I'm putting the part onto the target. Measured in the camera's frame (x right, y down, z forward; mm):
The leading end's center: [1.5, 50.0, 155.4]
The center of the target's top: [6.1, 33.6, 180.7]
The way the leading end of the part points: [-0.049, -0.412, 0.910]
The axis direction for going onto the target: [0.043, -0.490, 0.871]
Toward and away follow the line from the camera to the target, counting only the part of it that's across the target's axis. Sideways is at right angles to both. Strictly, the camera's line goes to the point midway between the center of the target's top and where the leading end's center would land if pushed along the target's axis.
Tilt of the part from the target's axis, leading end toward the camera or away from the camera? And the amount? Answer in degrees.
5° away
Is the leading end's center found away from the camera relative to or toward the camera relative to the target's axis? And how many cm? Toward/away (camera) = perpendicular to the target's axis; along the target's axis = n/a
0.19 cm away
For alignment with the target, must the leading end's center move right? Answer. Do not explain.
Yes
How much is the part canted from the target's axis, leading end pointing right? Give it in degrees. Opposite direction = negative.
-5
